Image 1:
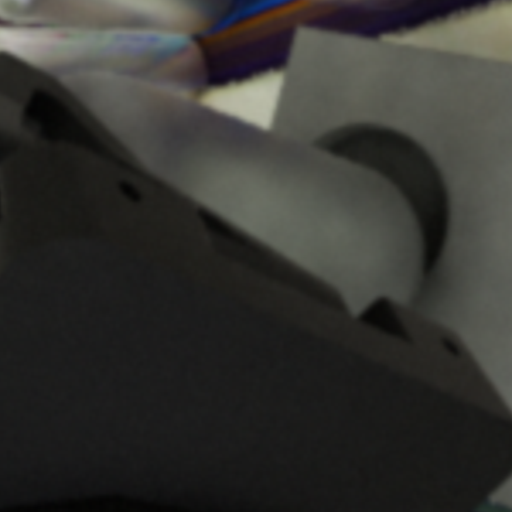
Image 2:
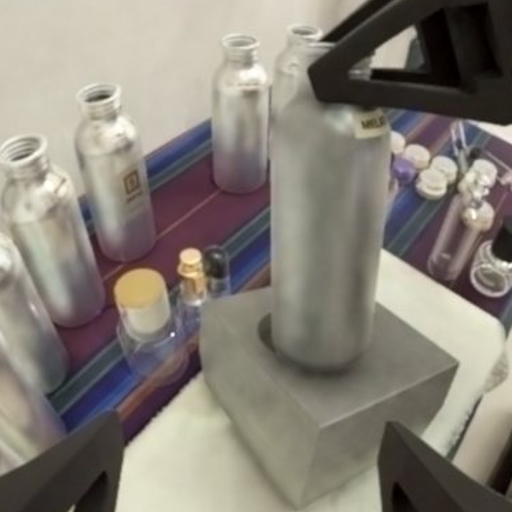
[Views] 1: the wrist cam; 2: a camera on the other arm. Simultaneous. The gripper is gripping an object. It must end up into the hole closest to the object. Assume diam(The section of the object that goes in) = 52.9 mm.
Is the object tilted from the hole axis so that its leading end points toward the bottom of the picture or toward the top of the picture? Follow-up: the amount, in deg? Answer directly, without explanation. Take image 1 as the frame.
2° down
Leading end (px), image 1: [344, 253]
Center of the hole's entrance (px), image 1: [361, 209]
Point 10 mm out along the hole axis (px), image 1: [348, 207]
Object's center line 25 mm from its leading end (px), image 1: [300, 244]
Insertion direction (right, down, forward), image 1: [0.53, 0.25, 0.81]
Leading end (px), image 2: [320, 340]
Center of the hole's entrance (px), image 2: [304, 333]
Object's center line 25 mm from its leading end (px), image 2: [323, 302]
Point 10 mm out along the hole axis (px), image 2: [307, 318]
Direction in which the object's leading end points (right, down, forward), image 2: [0.00, 0.84, 0.55]
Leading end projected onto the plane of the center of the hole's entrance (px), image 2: [319, 346]
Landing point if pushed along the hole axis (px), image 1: [350, 253]
